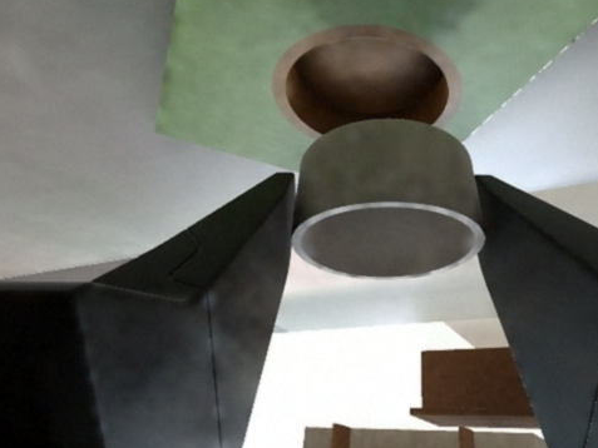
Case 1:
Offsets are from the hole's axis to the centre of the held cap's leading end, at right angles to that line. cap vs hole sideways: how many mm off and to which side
5.4 mm, right
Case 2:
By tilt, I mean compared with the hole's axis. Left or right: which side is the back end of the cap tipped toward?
Right
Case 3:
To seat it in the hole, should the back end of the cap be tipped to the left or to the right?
left
